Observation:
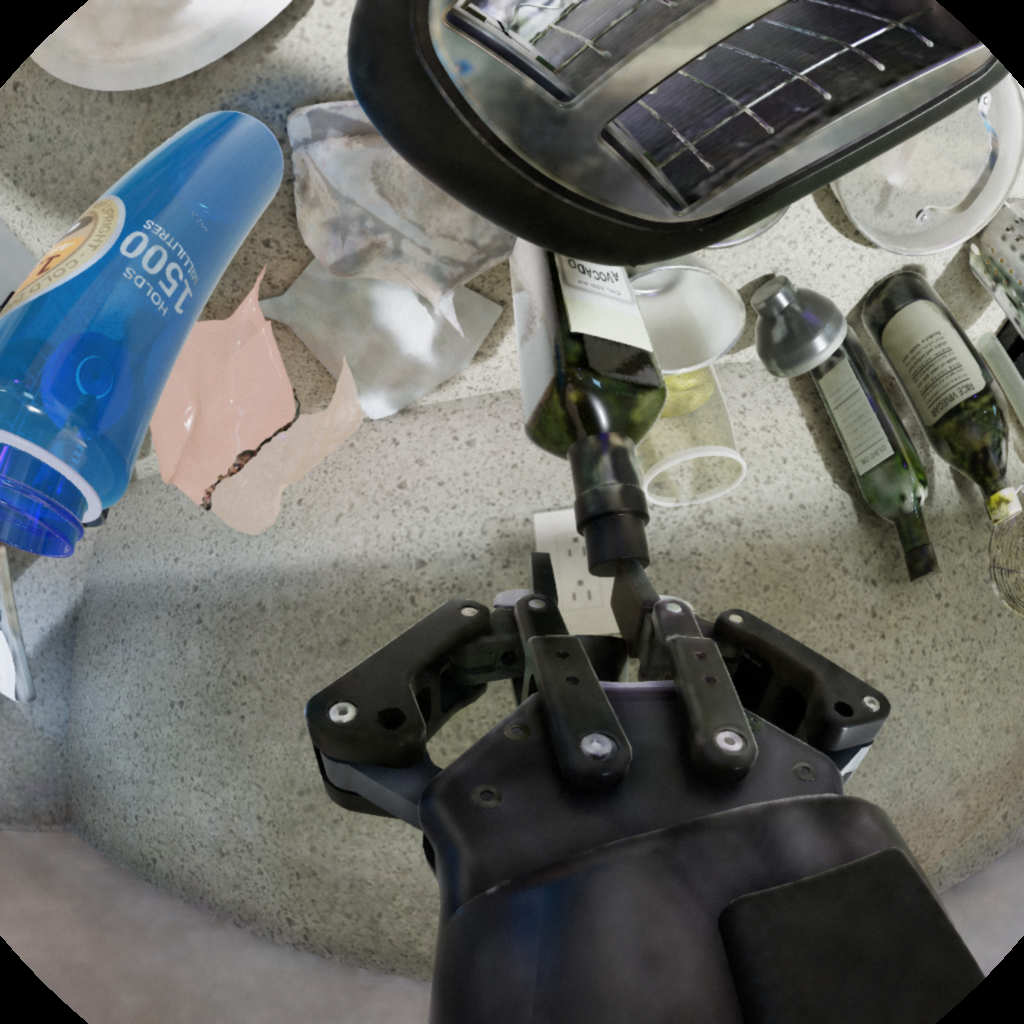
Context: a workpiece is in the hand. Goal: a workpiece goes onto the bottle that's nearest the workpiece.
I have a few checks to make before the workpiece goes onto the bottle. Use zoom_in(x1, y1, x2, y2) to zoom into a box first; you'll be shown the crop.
zoom_in(520, 500, 770, 750)
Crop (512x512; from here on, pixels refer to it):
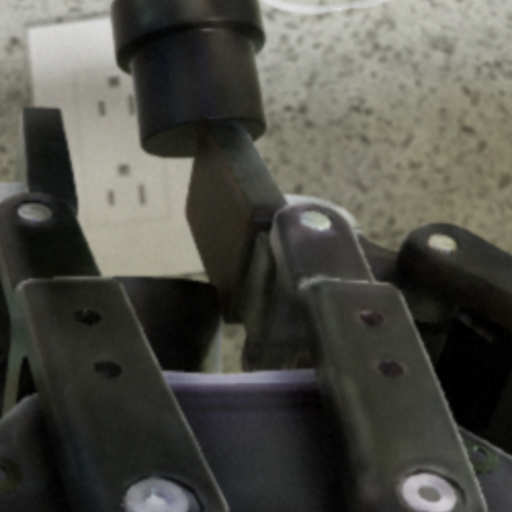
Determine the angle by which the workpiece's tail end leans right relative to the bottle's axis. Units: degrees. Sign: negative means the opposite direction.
-7
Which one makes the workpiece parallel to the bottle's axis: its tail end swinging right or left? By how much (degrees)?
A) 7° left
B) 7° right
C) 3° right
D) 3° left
B
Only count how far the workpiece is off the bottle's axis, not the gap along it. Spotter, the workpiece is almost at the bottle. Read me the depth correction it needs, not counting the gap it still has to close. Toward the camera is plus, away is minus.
-14 mm
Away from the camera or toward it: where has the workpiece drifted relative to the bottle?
Toward it
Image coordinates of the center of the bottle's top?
[204, 140]
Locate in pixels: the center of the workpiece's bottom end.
[132, 288]
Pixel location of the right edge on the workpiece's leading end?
[221, 287]
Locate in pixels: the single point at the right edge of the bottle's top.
[268, 131]
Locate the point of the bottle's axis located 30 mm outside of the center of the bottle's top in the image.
[223, 295]
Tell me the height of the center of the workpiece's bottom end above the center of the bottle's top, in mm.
29 mm
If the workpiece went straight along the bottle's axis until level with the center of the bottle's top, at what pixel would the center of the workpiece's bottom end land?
[116, 128]
